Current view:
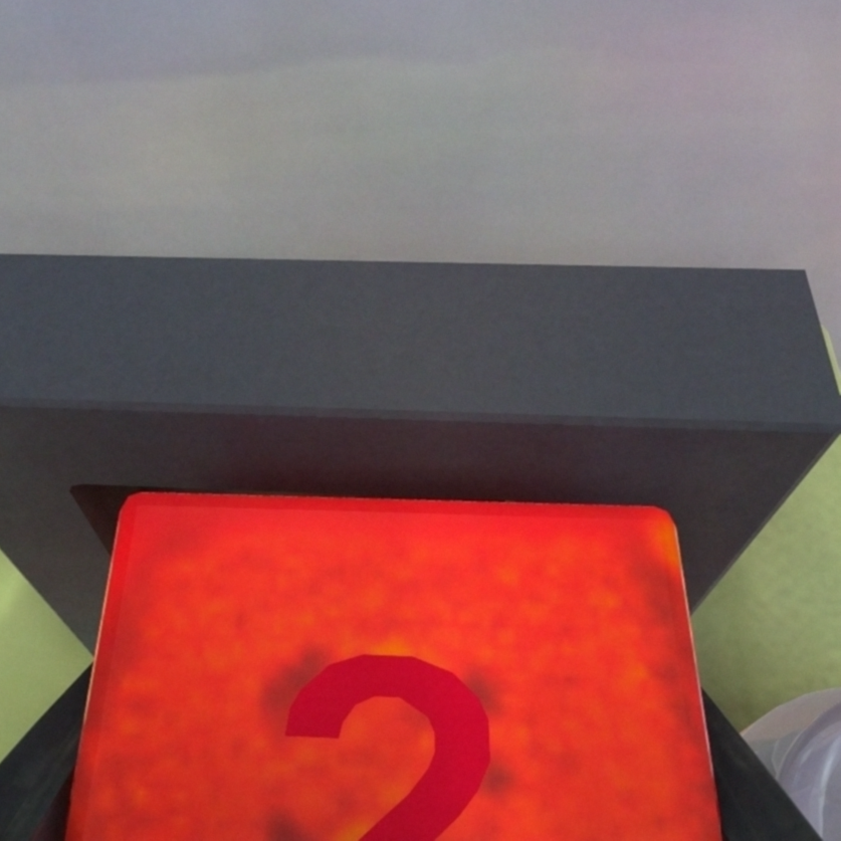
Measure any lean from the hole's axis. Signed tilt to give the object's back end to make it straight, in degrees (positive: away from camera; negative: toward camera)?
-3°

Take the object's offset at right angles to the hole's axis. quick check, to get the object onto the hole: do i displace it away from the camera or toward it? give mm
away from the camera, 23 mm

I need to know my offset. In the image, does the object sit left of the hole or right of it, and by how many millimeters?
Right of it, 12 mm

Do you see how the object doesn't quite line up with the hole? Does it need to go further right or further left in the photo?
It needs to go further left.
